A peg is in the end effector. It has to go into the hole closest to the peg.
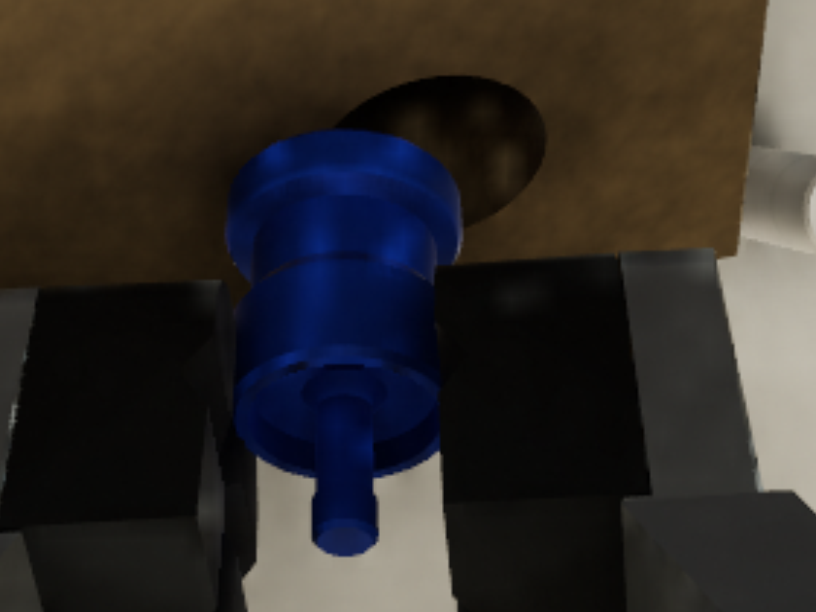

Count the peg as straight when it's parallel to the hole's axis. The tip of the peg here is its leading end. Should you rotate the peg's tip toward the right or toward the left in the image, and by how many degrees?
Toward the left, 11°

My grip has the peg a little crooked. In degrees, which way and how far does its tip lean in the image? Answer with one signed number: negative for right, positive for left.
-11°

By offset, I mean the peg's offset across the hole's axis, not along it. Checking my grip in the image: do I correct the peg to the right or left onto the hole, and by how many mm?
Right, 5.6 mm

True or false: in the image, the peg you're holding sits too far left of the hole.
True
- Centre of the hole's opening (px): [430, 160]
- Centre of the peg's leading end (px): [343, 199]
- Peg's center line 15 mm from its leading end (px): [344, 426]
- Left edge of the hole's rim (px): [314, 192]
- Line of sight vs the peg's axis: 52°
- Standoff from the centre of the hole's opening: 1.6 mm
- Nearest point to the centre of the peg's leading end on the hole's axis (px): [436, 180]
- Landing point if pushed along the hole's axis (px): [338, 178]
